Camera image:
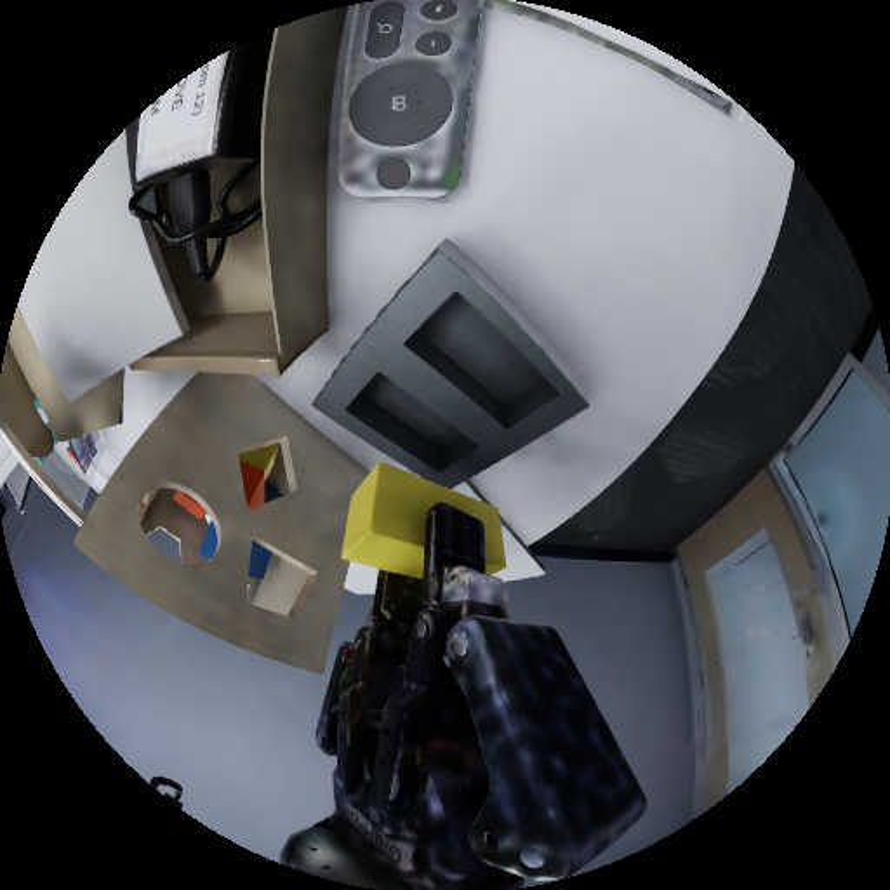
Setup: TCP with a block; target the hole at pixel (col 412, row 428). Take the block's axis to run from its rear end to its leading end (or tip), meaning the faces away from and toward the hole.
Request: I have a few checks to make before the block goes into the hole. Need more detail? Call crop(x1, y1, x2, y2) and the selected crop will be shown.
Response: crop(250, 250, 560, 560)
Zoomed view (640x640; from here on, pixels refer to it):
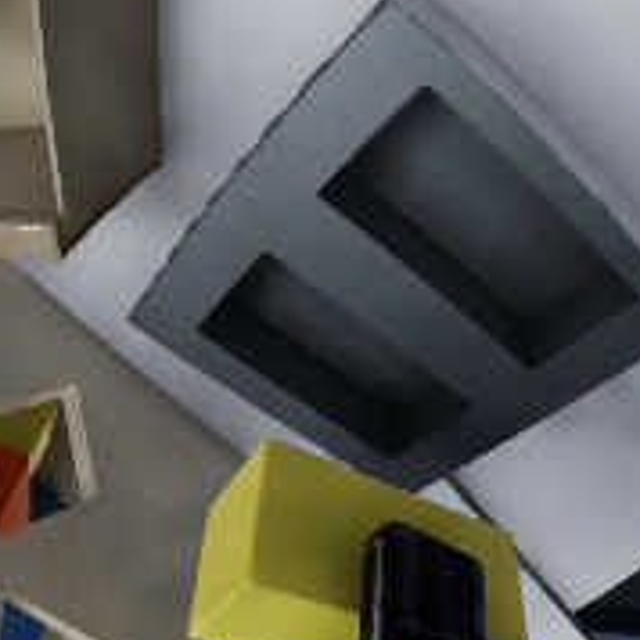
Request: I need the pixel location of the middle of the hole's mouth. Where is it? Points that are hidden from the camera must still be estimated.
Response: (335, 368)
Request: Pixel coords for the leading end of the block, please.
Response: (365, 522)
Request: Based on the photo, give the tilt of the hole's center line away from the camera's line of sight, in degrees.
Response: 44°
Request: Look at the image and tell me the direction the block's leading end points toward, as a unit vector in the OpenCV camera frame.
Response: [-0.02, -0.72, 0.69]
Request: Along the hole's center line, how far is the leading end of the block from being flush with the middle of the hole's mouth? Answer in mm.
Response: 31.2 mm
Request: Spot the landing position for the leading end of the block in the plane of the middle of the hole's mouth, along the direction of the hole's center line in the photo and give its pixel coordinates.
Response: (383, 412)
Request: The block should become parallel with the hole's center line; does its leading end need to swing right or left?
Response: Right
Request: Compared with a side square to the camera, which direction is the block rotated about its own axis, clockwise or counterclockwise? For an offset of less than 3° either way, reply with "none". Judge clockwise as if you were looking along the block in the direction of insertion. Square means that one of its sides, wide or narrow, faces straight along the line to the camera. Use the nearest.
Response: Clockwise
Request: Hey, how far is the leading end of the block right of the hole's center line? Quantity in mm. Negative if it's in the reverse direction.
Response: 12.8
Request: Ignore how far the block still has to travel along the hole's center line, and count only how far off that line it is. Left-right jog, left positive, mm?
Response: 12.8 mm
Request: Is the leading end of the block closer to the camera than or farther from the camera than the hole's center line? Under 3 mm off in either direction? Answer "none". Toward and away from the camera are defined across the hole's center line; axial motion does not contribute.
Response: Farther
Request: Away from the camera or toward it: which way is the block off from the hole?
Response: away
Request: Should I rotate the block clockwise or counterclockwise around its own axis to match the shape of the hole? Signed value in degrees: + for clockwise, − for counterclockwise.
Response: 7
